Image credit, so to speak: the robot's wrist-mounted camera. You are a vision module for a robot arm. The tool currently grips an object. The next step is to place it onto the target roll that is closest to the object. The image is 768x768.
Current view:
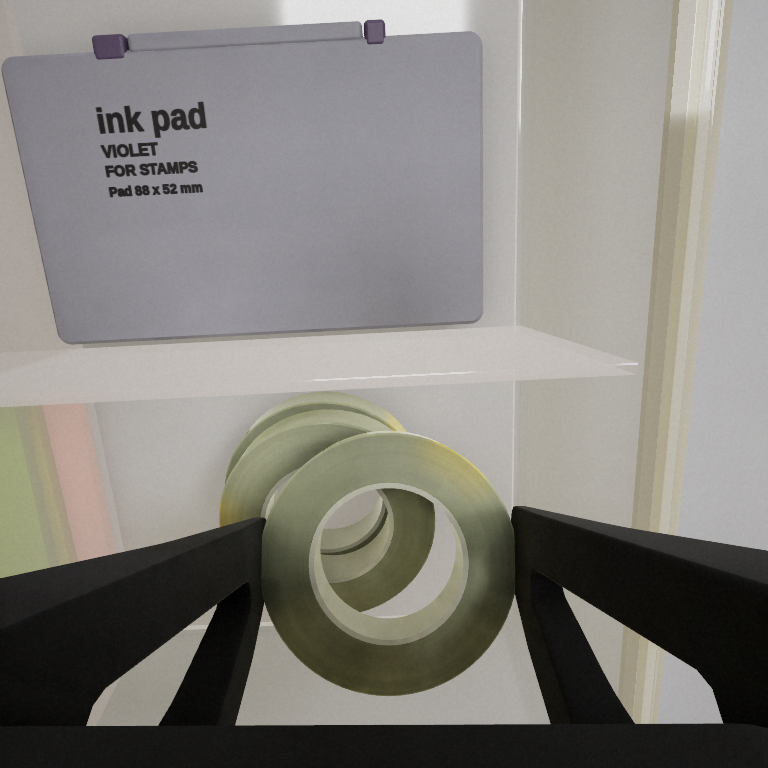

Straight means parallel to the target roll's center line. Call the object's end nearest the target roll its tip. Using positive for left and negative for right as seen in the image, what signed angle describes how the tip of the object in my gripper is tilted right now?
-2°

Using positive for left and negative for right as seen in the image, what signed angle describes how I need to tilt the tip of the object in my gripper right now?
2°

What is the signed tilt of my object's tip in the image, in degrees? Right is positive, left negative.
2°

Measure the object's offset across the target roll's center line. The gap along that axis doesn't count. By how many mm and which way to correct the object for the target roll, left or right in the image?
14.3 mm left

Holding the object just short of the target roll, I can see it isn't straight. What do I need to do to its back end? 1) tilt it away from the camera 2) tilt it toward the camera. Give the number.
1

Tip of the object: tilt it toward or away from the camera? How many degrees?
Toward, 17°

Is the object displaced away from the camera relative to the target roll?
No
